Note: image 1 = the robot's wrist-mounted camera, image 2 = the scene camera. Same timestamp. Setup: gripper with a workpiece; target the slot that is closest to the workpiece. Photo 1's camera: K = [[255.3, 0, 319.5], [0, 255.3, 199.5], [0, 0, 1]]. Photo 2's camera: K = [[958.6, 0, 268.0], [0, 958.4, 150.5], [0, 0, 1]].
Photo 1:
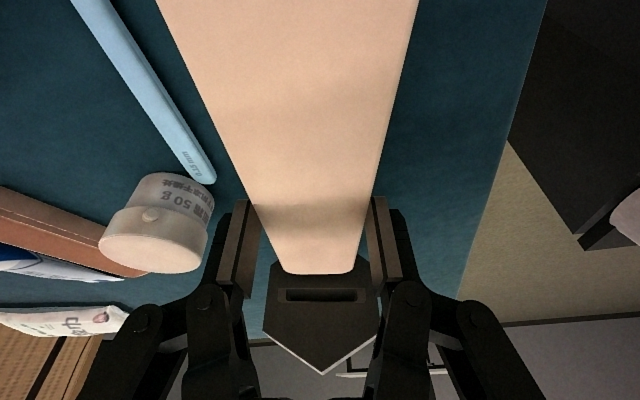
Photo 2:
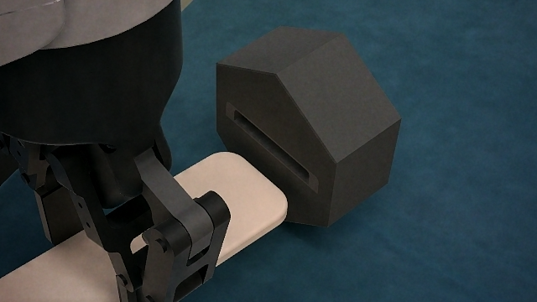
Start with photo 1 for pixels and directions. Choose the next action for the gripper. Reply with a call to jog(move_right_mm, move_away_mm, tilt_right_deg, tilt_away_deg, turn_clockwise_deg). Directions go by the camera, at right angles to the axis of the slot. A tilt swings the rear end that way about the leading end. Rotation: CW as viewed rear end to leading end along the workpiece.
jog(0.8, -16.6, 1, 4, 1)
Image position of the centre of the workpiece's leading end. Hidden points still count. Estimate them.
(318, 270)
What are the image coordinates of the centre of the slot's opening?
(321, 295)
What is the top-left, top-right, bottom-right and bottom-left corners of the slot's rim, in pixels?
(286, 289), (357, 289), (358, 301), (285, 301)
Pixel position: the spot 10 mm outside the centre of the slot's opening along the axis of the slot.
(321, 291)
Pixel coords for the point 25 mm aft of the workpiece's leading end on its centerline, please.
(317, 258)
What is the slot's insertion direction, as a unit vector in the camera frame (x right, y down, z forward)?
[0.03, 0.60, 0.80]
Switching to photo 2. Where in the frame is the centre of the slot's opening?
(270, 145)
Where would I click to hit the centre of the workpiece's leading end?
(262, 177)
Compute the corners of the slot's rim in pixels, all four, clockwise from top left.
(234, 108), (309, 172), (308, 184), (234, 120)
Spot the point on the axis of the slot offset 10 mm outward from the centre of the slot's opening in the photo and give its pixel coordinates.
(254, 155)
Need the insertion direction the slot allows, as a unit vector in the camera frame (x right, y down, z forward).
[0.74, -0.49, 0.46]
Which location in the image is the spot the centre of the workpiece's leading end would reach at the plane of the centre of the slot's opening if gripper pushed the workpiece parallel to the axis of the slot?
(272, 170)
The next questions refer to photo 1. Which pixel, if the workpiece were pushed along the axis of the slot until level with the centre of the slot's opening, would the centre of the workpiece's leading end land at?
(318, 273)
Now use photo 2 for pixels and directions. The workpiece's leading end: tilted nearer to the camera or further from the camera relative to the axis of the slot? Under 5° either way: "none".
none
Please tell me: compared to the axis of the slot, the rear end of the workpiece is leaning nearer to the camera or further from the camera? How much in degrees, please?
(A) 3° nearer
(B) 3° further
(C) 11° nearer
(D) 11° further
A
